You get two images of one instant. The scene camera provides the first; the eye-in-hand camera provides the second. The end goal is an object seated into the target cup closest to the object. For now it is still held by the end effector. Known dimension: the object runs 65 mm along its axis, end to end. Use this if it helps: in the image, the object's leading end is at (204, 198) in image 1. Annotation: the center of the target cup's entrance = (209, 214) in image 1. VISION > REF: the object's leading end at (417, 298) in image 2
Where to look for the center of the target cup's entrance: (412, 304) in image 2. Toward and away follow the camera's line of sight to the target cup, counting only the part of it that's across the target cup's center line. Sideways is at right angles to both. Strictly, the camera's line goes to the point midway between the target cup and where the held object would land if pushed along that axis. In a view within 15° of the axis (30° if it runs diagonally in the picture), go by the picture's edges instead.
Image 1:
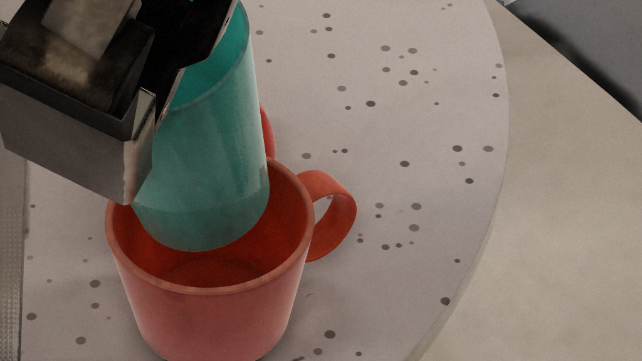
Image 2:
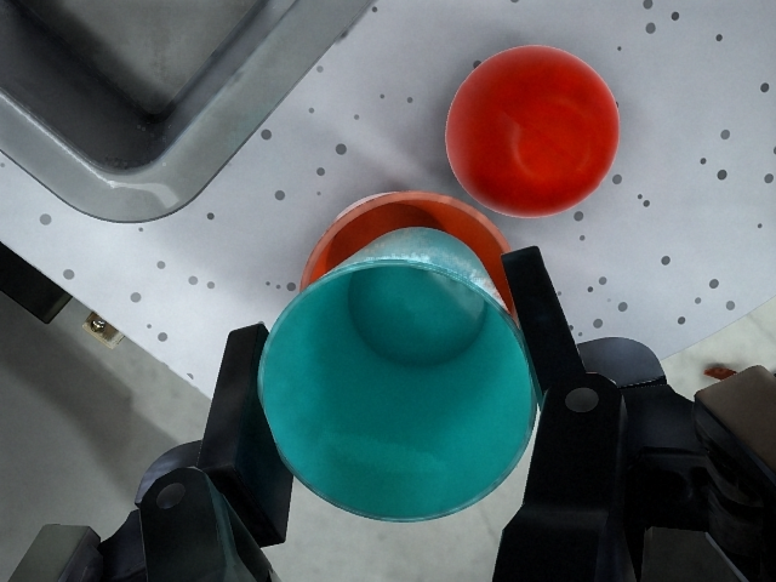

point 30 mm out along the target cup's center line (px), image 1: (207, 134)
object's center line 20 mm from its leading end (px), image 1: (189, 154)
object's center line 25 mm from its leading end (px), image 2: (411, 327)
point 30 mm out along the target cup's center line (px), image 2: (434, 343)
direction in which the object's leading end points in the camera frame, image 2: [0.09, -0.25, 0.96]
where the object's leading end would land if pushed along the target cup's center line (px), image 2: (415, 294)
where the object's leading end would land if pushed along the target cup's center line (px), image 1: (204, 208)
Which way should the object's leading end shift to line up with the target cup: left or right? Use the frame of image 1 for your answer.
right
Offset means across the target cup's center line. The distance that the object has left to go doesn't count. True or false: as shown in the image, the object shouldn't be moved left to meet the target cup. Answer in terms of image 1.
True
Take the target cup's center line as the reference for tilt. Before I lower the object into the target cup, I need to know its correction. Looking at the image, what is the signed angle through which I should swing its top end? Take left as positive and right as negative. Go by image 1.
-10°
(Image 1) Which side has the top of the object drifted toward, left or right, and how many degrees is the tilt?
Left, 10°
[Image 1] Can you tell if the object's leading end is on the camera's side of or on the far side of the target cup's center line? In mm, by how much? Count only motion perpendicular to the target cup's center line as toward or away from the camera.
2.4 mm to the far side
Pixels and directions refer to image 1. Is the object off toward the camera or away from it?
away
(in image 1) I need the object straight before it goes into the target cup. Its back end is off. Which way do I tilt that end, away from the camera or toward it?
Away from the camera.
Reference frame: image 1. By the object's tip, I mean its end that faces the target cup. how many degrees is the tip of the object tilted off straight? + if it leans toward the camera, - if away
-8°
